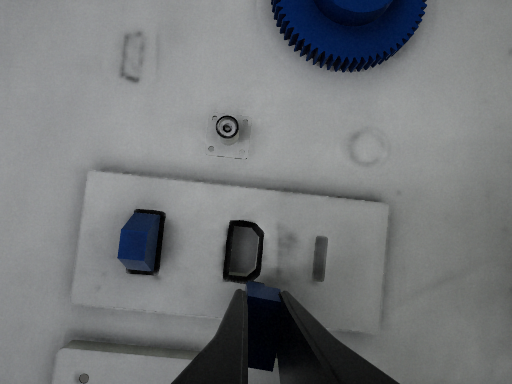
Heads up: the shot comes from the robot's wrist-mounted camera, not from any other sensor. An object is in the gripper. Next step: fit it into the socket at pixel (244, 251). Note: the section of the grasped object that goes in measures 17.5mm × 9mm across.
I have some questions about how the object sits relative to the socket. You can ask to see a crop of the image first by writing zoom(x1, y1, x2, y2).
zoom(130, 114, 400, 384)
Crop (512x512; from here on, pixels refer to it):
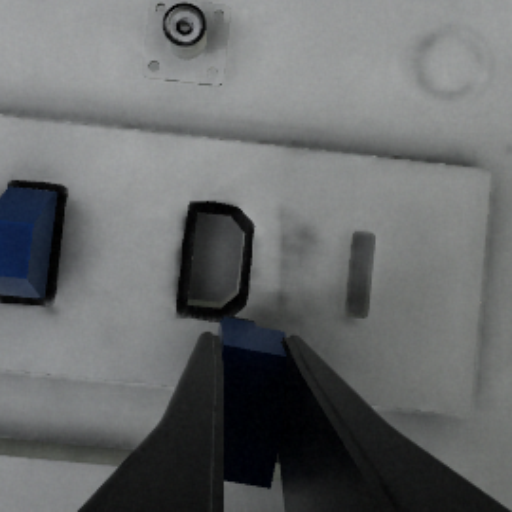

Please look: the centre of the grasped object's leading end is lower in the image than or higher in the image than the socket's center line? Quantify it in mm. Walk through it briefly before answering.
Leading end at [237, 364], socket at [217, 261]
Gap along the axis ≈ 5.2 mm
Pushed straight in, it lands at [236, 357]
Its miss has a component of 96.4 px down in the image
Scale that way ≈ 5.11 px/mm
Offset = 96.4 / 5.11 = 18.9 mm
So: lower, 18.9 mm

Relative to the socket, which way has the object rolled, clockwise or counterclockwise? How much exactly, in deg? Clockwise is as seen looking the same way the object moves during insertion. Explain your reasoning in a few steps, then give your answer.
Across its leading end, its midline runs from [214, 359] to [260, 368]
Matched to the socket, that would run from [213, 362] to [260, 366]
So it's rolled about 5° clockwise
So: clockwise, 5°

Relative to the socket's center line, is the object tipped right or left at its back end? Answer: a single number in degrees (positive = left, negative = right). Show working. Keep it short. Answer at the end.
Leading end at [237, 364]
20 mm back along its center line: [245, 404]
If it were straight, that would be at [242, 395]
The difference has a component of 2.5 px right
At about 6.2 px/mm, that's 2.5 / 6.2 = 0.4 mm
Its back end leans asin(0.4 / 20) = 1° that way, so its leading end points left
So: -1

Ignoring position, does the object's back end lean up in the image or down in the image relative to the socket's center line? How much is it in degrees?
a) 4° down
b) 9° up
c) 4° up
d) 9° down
a

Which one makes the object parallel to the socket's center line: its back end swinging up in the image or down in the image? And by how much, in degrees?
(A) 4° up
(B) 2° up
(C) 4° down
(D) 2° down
A

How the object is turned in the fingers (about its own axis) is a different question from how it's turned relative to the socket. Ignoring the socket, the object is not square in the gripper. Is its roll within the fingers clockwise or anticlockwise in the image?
Clockwise

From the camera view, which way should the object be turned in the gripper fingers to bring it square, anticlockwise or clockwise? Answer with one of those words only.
anticlockwise
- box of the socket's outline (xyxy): [187, 212, 244, 308]
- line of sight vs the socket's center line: 6°
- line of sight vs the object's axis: 19°
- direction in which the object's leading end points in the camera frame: [-0.07, -0.02, 1.00]
